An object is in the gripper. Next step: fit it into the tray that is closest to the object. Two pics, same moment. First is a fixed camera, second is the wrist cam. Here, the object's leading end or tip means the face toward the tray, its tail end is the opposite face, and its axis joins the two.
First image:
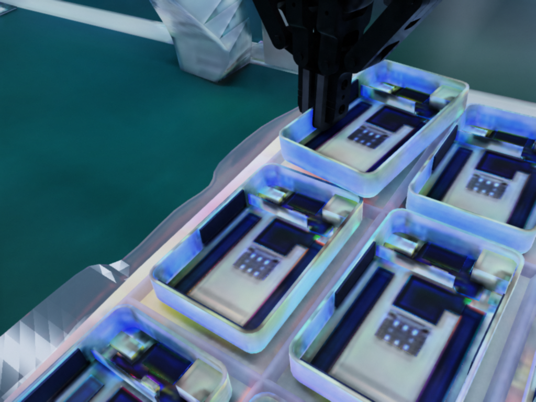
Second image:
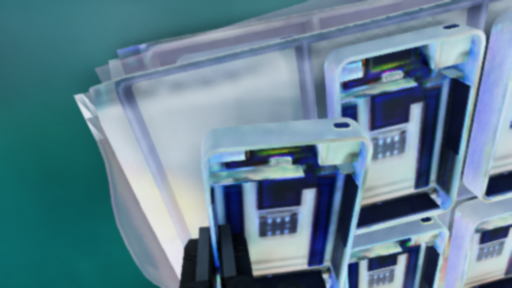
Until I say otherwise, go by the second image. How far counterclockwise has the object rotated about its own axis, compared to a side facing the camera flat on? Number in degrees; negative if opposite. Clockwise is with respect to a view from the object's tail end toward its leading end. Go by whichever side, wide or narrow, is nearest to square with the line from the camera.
-12
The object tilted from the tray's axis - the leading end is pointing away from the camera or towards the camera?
towards
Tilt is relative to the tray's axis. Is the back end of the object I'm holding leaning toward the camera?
No.
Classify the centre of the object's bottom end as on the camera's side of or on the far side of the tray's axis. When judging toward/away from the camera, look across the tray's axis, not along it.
far side
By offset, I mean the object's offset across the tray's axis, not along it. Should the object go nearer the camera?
Yes
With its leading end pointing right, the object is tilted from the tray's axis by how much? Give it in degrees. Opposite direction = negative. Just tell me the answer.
1
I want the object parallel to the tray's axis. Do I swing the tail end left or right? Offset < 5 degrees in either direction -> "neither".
neither
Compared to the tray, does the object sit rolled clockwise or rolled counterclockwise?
clockwise
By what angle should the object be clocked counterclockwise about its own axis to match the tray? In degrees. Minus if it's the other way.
9
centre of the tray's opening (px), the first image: (365, 137)
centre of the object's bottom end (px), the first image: (375, 134)
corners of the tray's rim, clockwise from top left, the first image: (266, 167), (352, 85), (454, 110), (382, 209)
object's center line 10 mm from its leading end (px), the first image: (375, 120)
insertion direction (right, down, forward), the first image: [0.08, 0.75, 0.66]
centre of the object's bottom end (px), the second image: (278, 210)
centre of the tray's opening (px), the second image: (240, 171)
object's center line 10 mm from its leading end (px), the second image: (281, 225)
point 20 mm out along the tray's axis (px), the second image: (244, 195)
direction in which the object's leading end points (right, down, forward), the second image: [-0.13, -0.54, 0.83]
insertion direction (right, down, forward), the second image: [-0.15, -0.50, 0.85]
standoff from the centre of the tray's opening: 1.8 cm
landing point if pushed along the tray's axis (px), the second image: (271, 189)
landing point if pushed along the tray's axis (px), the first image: (373, 157)
